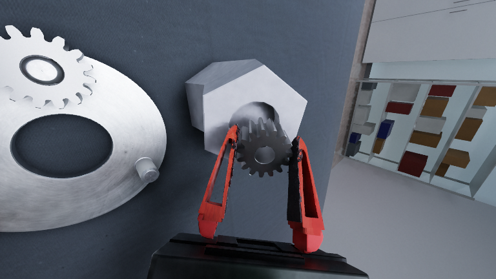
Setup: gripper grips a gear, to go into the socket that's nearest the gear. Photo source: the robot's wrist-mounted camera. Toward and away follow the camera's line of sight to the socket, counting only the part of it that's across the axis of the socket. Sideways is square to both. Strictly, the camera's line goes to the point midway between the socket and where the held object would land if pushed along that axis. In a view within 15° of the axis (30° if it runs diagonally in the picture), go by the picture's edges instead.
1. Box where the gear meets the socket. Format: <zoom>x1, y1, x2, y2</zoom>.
<zoom>200, 60, 320, 180</zoom>
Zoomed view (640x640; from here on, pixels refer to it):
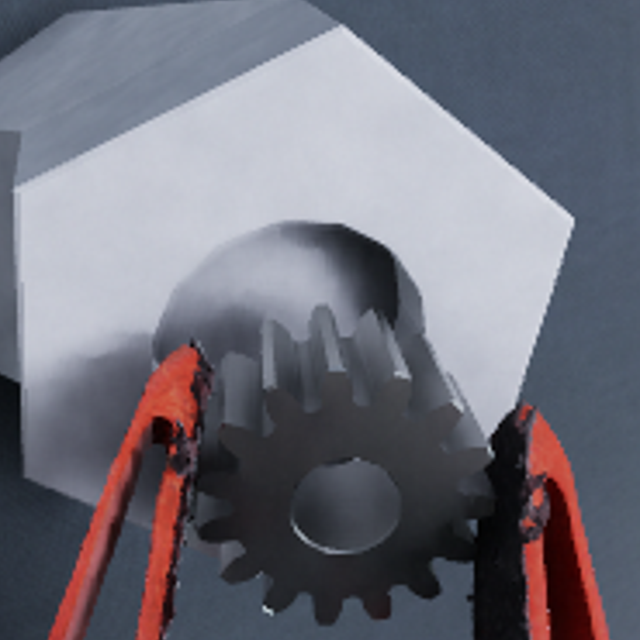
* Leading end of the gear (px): [330, 425]
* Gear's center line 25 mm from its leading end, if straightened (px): [374, 522]
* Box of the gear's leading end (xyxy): [202, 304, 458, 532]
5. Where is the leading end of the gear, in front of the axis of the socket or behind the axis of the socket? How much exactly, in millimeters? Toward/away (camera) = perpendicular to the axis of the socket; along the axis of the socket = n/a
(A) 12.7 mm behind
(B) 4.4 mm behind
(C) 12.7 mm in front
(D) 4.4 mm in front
A
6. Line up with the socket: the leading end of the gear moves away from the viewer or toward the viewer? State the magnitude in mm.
Toward, 12.7 mm
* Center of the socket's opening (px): [292, 353]
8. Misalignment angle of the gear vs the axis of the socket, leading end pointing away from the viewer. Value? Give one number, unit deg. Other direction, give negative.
10
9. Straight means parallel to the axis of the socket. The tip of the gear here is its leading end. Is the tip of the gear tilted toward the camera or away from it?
away
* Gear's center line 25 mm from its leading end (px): [345, 506]
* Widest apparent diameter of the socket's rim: 279 px
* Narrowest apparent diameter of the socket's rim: 236 px
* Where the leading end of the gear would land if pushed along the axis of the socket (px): [322, 409]
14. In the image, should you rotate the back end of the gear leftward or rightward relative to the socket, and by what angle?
Rightward, 6°
